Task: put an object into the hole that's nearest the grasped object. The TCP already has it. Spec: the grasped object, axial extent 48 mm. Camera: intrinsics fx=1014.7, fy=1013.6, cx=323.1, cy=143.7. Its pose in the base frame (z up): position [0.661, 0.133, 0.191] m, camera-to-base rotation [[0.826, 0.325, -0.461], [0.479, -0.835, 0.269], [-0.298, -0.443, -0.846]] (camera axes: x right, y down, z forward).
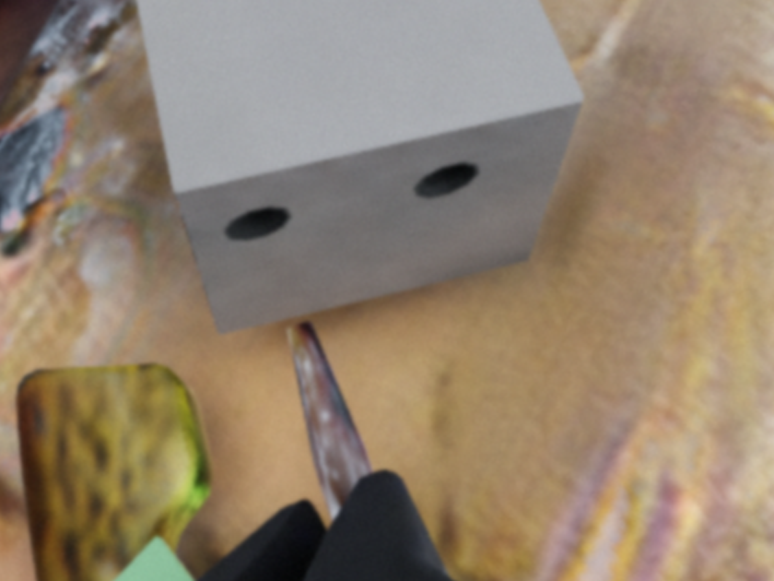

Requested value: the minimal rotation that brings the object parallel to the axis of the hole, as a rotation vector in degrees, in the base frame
[-3, -3, -2]

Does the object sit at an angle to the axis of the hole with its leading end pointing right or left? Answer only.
Left

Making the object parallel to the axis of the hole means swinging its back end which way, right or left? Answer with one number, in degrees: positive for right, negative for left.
-3

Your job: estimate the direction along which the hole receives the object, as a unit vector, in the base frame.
[-0.70, 0.71, 0.00]

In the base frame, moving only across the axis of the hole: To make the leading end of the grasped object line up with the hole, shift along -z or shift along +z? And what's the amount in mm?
-z, 2 mm

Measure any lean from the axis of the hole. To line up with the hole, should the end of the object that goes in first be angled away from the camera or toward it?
away

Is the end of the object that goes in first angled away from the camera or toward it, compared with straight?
toward

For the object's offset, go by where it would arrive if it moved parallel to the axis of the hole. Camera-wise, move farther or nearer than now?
Farther

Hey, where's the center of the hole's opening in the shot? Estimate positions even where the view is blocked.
(257, 224)

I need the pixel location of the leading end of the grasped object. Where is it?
(299, 325)

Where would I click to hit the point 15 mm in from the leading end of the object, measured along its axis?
(341, 464)

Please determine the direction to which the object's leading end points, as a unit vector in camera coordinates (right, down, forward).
[-0.29, -0.83, 0.47]

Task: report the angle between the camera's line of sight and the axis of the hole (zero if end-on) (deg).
62 degrees

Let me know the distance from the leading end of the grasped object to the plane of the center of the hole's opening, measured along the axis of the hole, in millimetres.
14 mm

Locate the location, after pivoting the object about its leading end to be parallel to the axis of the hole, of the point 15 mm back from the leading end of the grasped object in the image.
(334, 465)

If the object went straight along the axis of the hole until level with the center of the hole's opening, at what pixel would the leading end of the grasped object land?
(270, 212)

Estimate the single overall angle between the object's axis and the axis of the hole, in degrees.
4 degrees
